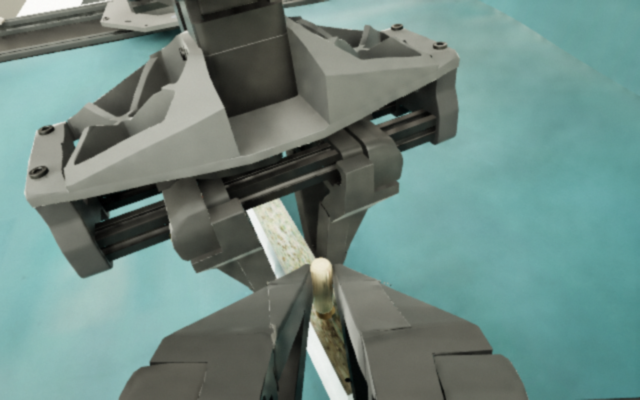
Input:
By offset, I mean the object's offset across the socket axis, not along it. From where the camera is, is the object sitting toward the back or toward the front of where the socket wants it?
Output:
front
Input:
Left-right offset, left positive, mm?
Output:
0.7 mm
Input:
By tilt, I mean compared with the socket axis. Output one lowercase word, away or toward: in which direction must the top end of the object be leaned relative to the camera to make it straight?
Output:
toward
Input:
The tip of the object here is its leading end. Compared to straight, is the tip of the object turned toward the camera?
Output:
Yes
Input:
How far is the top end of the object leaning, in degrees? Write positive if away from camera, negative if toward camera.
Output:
+4°
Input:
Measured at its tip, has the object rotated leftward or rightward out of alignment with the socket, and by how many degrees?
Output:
Leftward, 4°
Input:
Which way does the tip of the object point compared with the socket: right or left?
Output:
Left
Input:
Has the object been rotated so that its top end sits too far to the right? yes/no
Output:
yes
